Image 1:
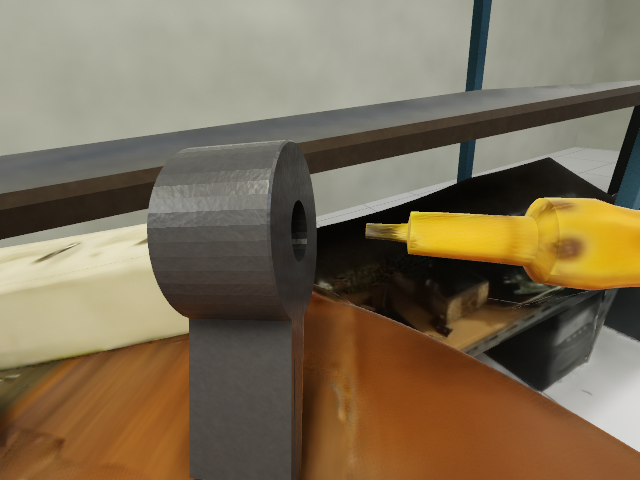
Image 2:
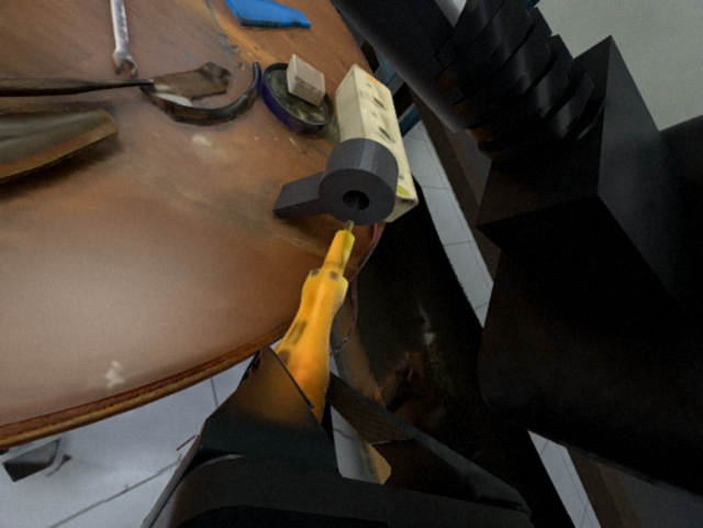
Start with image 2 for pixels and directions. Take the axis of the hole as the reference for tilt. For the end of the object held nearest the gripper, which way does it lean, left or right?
left
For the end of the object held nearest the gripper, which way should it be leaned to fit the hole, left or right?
right
